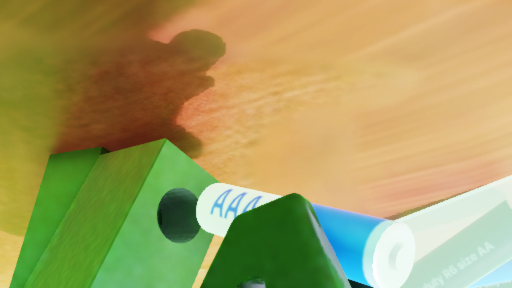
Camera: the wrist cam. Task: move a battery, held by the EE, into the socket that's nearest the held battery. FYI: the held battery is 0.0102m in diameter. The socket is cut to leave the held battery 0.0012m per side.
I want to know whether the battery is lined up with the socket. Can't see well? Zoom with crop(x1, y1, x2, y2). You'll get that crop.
crop(70, 78, 280, 288)
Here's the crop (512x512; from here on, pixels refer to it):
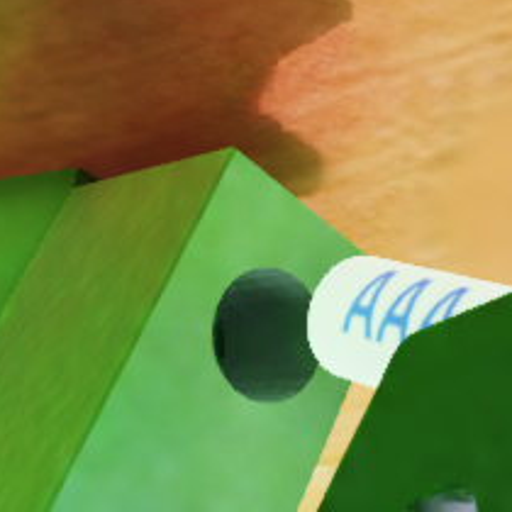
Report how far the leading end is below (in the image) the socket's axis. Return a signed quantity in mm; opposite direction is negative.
-0.9
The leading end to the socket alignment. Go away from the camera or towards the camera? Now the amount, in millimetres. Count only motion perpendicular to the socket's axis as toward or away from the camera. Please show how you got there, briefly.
Leading end at [355, 315], socket at [269, 334]
Gap along the axis ≈ 17.8 mm
Pushed straight in, it lands at [231, 328]
Its miss has a component of 37.1 px towards the camera
Scale that way ≈ 8.82 px/mm
Offset = 37.1 / 8.82 = 4.2 mm
Answer: 4.2 mm away
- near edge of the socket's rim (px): [212, 340]
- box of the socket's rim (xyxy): [212, 267, 322, 403]
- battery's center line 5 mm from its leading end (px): [392, 326]
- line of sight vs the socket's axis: 36°
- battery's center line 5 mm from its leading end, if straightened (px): [394, 311]
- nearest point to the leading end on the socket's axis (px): [393, 323]
